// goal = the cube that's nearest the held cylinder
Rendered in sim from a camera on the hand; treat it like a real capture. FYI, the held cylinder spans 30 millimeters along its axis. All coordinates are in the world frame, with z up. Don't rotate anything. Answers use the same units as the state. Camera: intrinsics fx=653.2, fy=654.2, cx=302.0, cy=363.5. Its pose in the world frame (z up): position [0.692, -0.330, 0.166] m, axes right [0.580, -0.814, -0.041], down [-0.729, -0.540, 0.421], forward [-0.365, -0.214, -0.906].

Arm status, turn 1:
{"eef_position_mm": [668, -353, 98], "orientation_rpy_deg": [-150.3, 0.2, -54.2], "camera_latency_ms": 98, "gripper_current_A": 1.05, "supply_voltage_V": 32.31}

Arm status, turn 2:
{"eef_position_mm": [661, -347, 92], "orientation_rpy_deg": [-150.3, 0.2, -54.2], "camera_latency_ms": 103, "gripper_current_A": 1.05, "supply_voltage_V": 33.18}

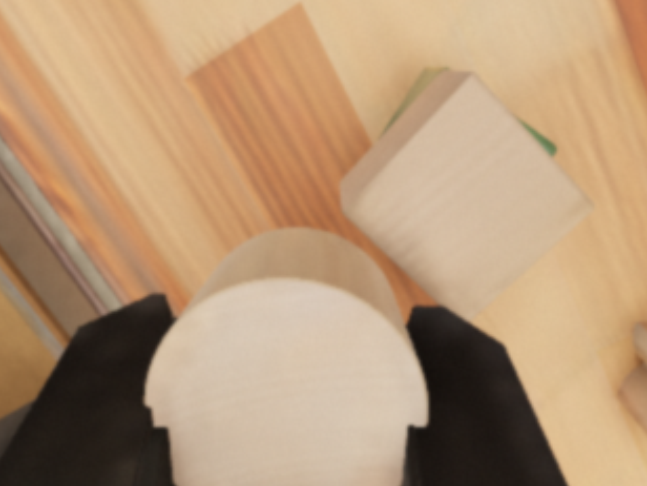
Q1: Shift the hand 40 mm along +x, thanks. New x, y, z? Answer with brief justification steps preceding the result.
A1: Now at [661, -347, 92]
Move by [40, 0, 0]
x: 661 + 40 = 701
y: -347 + 0 = -347
z: 92 + 0 = 92
Answer: [701, -347, 92]
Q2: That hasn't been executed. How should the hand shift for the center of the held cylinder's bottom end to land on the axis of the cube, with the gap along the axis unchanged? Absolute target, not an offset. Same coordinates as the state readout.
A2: [686, -362, 92]
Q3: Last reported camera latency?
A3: 103 ms
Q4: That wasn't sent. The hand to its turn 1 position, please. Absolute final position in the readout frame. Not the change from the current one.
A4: [668, -353, 98]
